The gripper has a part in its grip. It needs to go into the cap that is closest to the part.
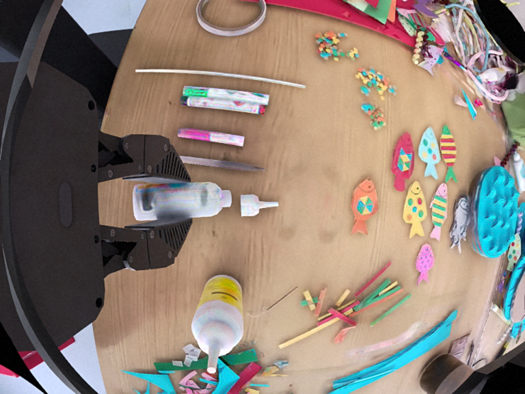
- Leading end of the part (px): (228, 198)
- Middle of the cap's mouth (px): (240, 205)
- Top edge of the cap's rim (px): (240, 196)
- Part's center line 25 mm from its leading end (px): (202, 199)
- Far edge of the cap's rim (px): (240, 205)
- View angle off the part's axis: 72°
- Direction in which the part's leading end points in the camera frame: [0.90, -0.04, 0.44]
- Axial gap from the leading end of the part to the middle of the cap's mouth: 11.0 mm
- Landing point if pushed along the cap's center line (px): (240, 197)
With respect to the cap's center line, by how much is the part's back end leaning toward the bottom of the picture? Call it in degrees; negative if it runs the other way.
1
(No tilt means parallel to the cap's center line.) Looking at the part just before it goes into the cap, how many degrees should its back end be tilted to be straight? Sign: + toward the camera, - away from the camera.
-21°
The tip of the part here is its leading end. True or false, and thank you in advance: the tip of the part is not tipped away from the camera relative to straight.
False
